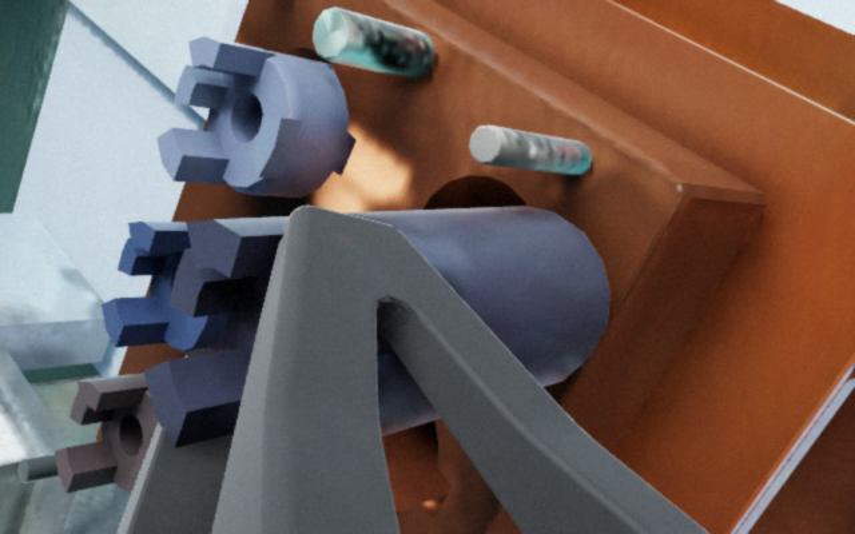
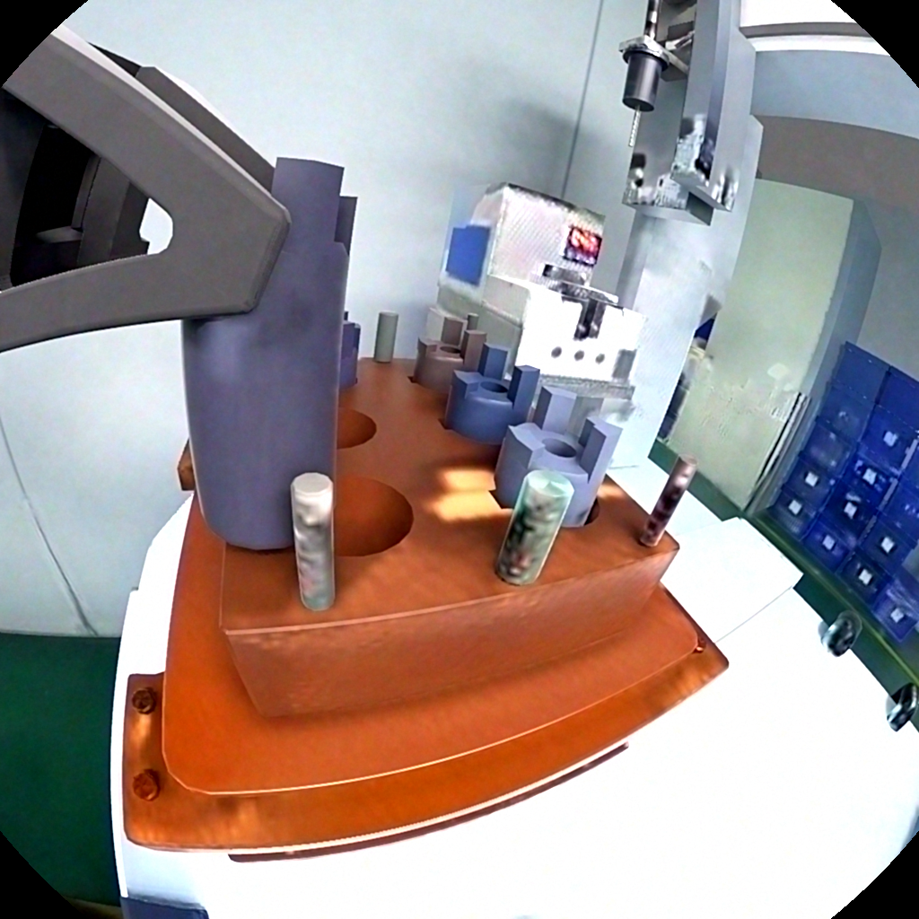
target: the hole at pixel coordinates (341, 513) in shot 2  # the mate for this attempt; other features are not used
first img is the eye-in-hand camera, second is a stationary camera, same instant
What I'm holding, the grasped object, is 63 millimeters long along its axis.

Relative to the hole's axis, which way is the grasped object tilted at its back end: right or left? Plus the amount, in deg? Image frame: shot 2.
0°
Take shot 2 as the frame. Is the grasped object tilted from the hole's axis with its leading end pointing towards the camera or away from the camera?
towards
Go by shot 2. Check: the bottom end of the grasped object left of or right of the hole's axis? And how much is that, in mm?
16.0 mm left
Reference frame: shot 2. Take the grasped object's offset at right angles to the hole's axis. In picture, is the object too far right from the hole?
No
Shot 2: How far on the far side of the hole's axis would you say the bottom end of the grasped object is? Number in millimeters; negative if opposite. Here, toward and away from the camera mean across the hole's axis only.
-4.0
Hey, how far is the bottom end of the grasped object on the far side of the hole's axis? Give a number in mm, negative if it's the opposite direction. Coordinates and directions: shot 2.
-4.0
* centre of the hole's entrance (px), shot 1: (481, 260)
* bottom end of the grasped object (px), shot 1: (535, 296)
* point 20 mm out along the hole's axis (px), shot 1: (407, 261)
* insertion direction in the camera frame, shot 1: [0.64, -0.02, 0.77]
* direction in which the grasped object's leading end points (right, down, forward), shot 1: [0.67, -0.07, 0.74]
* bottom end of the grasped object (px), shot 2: (269, 505)
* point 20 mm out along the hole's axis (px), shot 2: (344, 435)
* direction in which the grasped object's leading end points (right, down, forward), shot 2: [-0.16, 0.88, 0.44]
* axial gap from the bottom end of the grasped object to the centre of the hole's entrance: 5.9 mm
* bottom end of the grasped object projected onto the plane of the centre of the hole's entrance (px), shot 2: (271, 527)
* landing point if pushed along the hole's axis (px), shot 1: (555, 295)
